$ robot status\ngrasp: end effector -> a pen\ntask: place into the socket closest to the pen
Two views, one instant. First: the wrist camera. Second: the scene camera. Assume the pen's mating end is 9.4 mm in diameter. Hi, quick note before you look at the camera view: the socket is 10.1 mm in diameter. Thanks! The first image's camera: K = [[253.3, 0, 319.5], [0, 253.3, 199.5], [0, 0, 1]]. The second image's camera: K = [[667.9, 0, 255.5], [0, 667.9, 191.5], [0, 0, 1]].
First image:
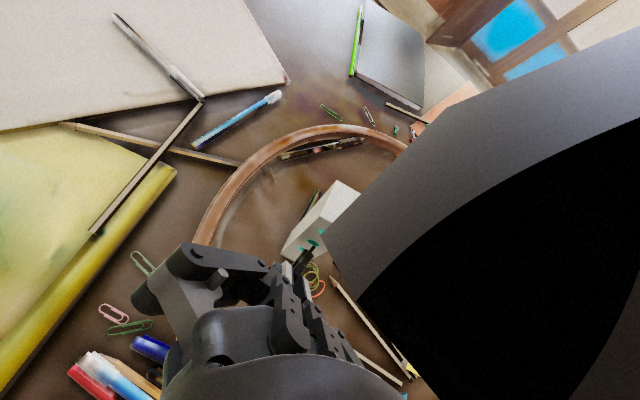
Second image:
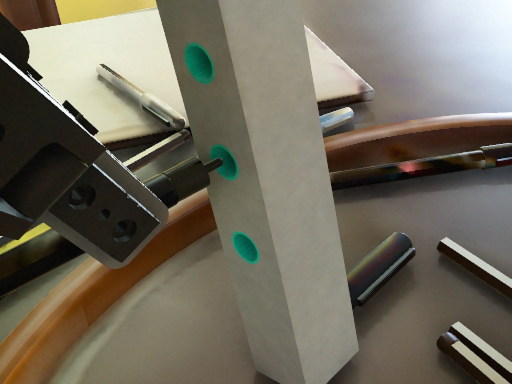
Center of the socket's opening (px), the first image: (312, 242)
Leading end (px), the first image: (314, 245)
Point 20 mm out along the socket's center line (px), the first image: (302, 266)
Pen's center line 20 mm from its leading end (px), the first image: (298, 266)
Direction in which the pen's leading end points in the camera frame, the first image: [0.59, -0.69, 0.42]
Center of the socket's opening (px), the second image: (224, 162)
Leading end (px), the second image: (222, 160)
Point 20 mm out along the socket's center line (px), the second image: (173, 194)
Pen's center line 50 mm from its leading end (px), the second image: (64, 241)
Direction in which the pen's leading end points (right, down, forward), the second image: [0.81, -0.45, 0.37]
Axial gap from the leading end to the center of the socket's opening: 1.9 mm
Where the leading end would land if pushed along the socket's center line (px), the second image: (227, 157)
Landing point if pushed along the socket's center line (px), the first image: (315, 243)
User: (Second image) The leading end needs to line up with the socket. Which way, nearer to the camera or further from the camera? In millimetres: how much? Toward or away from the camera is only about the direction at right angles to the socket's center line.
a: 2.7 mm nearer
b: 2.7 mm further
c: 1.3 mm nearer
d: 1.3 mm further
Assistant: b
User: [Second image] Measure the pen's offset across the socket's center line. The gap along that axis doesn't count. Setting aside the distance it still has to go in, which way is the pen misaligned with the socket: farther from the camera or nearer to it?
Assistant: Nearer
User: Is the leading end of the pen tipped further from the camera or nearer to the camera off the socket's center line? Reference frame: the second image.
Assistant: Nearer
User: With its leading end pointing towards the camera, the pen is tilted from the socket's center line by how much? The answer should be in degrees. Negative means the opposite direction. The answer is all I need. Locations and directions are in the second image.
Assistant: 13
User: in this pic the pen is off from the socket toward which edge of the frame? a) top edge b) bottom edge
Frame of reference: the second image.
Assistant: a
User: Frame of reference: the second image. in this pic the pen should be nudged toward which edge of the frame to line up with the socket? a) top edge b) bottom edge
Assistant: b
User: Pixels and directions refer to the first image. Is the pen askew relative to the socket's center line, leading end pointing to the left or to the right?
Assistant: Right
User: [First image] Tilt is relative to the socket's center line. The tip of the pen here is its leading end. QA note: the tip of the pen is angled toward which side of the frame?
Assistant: Right
